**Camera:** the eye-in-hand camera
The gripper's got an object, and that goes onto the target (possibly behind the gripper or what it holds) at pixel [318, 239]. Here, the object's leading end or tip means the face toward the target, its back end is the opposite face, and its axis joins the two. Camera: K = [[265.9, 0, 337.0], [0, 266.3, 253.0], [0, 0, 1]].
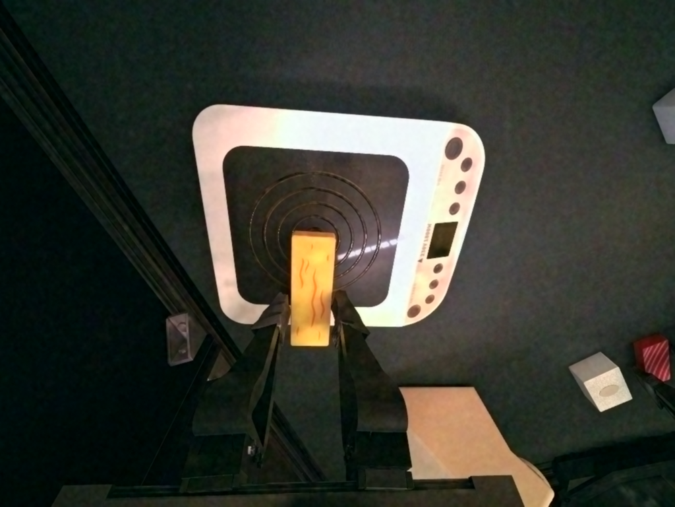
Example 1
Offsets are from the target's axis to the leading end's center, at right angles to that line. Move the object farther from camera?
No
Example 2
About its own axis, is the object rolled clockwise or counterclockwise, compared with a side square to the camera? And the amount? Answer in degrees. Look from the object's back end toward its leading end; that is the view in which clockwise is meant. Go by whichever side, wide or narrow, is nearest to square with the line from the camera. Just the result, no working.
counterclockwise, 2°
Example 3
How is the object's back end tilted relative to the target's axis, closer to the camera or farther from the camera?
closer
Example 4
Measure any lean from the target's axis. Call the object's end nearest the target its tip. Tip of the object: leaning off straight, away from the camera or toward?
Away
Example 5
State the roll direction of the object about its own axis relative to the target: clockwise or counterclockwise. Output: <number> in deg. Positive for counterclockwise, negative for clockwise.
0
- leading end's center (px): (312, 287)
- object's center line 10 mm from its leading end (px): (311, 294)
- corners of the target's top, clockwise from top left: (183, 100), (452, 120), (404, 327), (222, 324)
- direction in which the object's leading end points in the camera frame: [-0.06, -0.33, 0.94]
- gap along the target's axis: 20.5 mm
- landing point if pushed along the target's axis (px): (313, 270)
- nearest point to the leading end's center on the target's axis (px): (317, 252)
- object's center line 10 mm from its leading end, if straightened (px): (311, 296)
